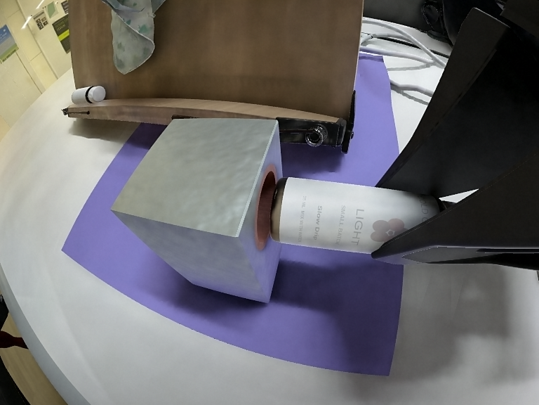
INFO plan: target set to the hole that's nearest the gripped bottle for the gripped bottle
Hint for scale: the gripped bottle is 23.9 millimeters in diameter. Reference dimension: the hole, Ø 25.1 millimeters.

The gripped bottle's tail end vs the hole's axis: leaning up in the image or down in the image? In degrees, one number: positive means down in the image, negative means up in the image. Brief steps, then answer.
Leading end at (275, 208)
50 mm back along its center line: (407, 224)
If it were straight, that would be at (408, 226)
The difference has a component of 2.2 px up in the image
At about 2.73 px/mm, that's 2.2 / 2.73 = 0.8 mm
Its tail end leans asin(0.8 / 50) = 1° that way, so its leading end points down in the image
Answer: -1

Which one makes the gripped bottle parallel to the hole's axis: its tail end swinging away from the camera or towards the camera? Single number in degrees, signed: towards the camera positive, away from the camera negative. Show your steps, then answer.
Leading end at (275, 208)
50 mm back along its center line: (407, 224)
If it were straight, that would be at (408, 226)
The difference has a component of 0.8 px away from the camera
At about 0.97 px/mm, that's 0.8 / 0.97 = 0.8 mm
Its tail end leans asin(0.8 / 50) = 1° that way, so its leading end points towards the camera
Answer: 1

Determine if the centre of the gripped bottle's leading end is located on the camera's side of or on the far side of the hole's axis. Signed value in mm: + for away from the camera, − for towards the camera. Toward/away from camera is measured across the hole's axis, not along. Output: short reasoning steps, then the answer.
Leading end at (275, 208), hole at (267, 207)
Gap along the axis ≈ 1.8 mm
Pushed straight in, it lands at (270, 208)
Its miss has a component of 3.1 px away from the camera
Scale that way ≈ 0.58 px/mm
Offset = 3.1 / 0.58 = 5.3 mm
Answer: 5.3
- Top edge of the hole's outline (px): (272, 171)
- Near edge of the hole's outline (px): (258, 206)
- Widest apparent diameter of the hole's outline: 73 px
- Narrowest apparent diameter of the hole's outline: 16 px
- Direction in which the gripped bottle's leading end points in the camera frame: [-0.97, -0.12, 0.19]
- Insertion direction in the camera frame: [-0.97, -0.13, 0.21]
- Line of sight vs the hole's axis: 78 degrees
